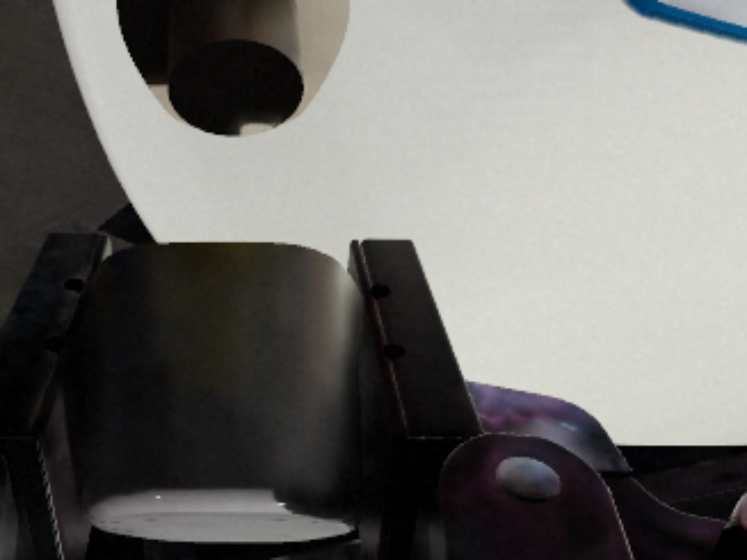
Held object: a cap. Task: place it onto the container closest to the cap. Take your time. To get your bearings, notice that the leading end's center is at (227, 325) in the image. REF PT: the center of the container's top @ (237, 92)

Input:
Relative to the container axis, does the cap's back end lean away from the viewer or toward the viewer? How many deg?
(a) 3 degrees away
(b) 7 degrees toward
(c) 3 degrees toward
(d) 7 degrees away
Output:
d

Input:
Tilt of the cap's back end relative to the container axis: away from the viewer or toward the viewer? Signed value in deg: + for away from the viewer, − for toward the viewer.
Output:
7

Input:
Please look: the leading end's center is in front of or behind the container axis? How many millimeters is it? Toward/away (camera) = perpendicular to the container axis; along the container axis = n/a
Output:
0.1 mm in front
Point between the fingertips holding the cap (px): (228, 310)
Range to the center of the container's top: 10.9 cm
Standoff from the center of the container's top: 34.2 mm
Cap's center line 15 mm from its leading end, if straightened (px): (229, 450)
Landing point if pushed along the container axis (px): (224, 92)
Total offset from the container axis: 1.6 mm
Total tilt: 7 degrees
